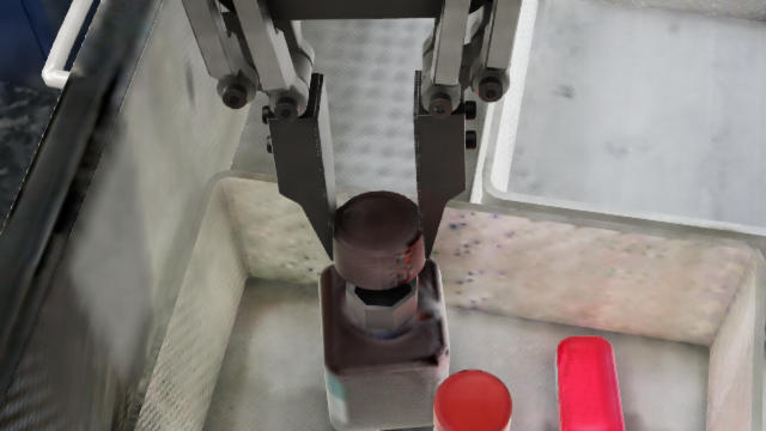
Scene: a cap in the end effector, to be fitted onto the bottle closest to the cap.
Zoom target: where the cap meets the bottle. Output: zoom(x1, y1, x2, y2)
zoom(300, 210, 460, 370)
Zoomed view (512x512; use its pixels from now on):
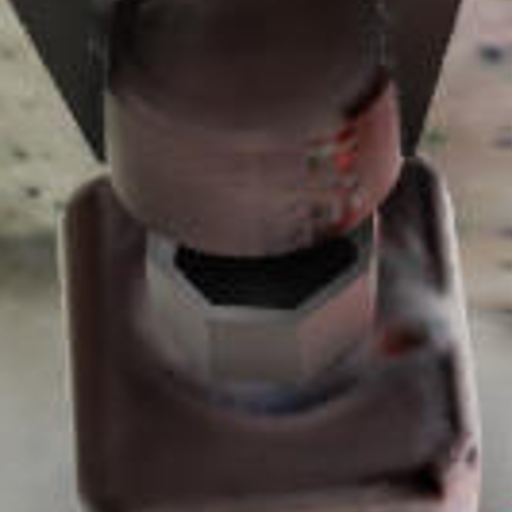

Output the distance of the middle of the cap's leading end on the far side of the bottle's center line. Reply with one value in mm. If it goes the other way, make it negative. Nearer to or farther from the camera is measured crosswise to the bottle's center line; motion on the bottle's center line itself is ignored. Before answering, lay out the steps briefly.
Bottom at (255, 153), bottle at (262, 223)
Gap along the axis ≈ 9.0 mm
Pushed straight on, it lands at (259, 203)
Its miss has a component of 20.2 px away from the camera
Scale that way ≈ 9.15 px/mm
Offset = 20.2 / 9.15 = 2.2 mm
So: 2.2

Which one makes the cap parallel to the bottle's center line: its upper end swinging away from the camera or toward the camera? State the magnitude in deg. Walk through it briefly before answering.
If it were straight, the cap would be seen about 32° from end-on
It's seen about 45° from end-on
Its upper end leans 45 - 32 = 13° away from the camera, so its bottom points toward the camera
So: Toward, 13°

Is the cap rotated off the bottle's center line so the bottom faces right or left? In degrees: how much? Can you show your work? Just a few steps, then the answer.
Bottom at (255, 153)
10 mm back along its center line: (249, 75)
If it were straight, that would be at (251, 95)
The difference has a component of 0.2 px left
At about 11.14 px/mm, that's 0.2 / 11.14 = 0.0 mm
Its upper end leans asin(0.0 / 10) = 0° that way
So: 0°
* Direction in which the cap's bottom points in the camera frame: [0.05, 0.73, 0.68]
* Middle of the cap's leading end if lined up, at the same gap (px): (258, 173)
